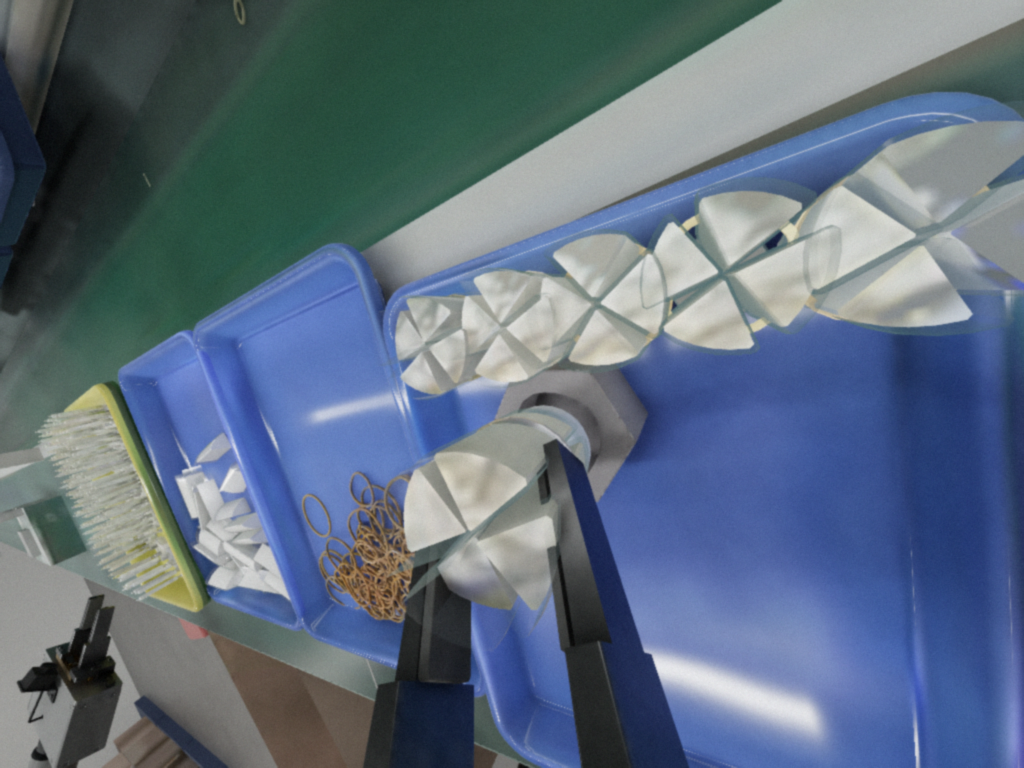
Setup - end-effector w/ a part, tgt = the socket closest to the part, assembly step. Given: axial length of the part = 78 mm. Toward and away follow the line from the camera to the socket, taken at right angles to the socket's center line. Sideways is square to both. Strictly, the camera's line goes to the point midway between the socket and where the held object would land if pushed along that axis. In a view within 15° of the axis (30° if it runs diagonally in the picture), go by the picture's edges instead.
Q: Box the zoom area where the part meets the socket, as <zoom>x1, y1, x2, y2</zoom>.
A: <zoom>330, 310, 660, 640</zoom>
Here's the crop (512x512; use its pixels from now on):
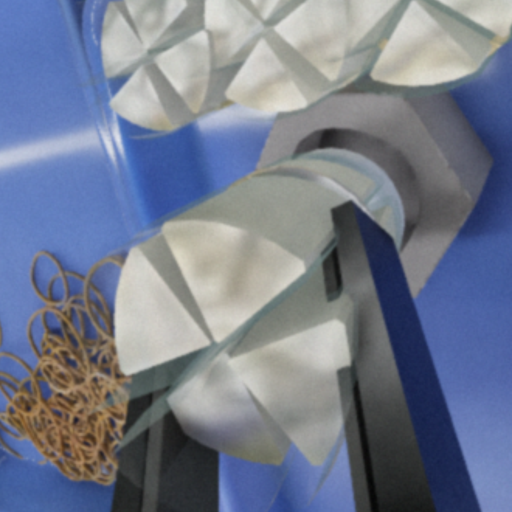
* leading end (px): (336, 214)
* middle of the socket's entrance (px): (349, 195)
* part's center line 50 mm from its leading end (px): (266, 295)
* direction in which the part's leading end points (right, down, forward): [0.34, -0.13, 0.93]
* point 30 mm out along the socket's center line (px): (307, 239)

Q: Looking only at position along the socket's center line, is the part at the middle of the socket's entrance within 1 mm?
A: no
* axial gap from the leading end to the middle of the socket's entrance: 18 mm
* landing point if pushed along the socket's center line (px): (359, 189)
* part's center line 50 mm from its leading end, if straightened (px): (236, 318)

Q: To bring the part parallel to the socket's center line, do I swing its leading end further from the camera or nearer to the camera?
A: nearer

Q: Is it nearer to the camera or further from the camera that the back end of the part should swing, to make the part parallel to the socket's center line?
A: further

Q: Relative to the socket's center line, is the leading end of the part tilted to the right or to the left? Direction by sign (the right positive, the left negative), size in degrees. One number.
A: -1.1

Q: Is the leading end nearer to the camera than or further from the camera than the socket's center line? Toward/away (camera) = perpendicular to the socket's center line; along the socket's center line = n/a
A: nearer

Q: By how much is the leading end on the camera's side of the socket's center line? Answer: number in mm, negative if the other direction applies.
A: +4

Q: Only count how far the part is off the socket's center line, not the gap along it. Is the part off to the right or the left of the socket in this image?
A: The right

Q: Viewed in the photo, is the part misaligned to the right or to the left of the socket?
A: Right
